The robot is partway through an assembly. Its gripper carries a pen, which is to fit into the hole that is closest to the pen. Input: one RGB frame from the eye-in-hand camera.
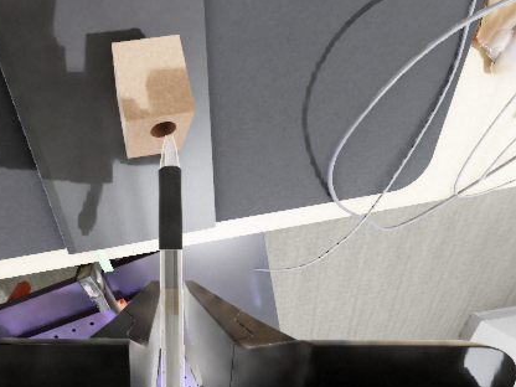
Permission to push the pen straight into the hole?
No. Swing the pen's back end 10° to the right, pivoting on its leading end. Shift the pen 2 mm to the left and 4 mm further from the camera. Then guide it straight in.
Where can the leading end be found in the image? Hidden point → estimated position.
[169, 136]
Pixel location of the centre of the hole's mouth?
[163, 129]
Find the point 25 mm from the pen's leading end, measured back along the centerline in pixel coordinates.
[170, 186]
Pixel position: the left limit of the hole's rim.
[150, 133]
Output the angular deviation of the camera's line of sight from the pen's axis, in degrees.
61°
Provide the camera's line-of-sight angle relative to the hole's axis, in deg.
59°
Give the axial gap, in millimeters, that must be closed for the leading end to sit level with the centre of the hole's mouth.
6 mm
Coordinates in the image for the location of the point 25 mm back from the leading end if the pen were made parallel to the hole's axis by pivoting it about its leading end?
[178, 185]
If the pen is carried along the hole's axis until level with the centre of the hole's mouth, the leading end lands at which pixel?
[166, 124]
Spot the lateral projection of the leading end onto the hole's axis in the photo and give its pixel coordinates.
[165, 141]
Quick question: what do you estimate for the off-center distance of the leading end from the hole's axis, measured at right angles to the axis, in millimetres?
4 mm
